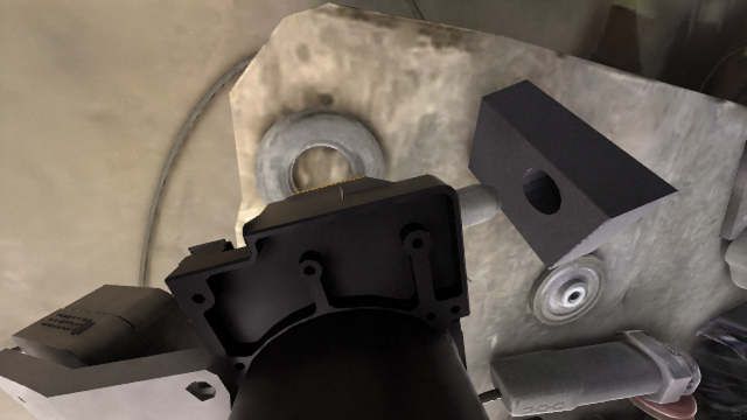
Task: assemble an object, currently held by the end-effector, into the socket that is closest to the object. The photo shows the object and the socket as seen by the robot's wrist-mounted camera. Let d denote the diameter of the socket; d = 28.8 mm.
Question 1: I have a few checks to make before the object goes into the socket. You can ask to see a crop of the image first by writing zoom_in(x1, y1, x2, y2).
zoom_in(460, 130, 600, 270)
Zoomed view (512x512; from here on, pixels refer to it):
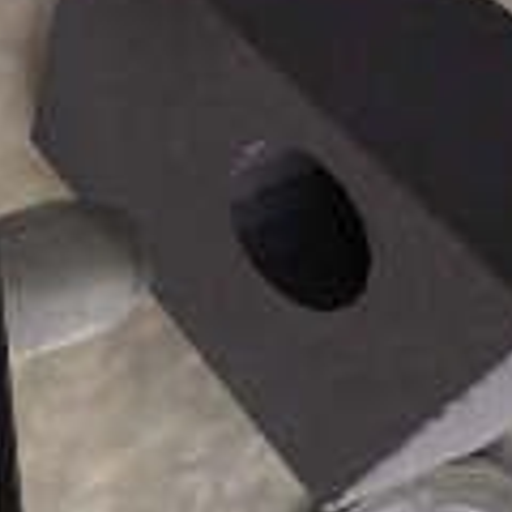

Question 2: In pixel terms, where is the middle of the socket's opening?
(292, 228)

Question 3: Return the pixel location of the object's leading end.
(114, 253)

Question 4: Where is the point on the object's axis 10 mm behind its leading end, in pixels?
(61, 270)

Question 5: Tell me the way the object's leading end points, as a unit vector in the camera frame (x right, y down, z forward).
[0.95, -0.29, 0.15]

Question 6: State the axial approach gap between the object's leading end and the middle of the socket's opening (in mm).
24.2 mm

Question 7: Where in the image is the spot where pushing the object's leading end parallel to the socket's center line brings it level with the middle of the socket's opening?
(244, 200)

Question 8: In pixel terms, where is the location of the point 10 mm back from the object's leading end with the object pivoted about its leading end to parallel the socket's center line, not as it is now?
(59, 275)

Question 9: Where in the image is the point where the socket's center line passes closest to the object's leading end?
(155, 284)

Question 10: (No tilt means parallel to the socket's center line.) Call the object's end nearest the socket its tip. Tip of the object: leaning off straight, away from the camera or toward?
Away

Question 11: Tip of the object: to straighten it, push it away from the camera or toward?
Toward

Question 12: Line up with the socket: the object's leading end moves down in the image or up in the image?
down

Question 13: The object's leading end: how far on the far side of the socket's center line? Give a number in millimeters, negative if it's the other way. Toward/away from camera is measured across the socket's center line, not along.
+7.7

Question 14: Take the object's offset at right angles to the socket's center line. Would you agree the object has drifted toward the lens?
No
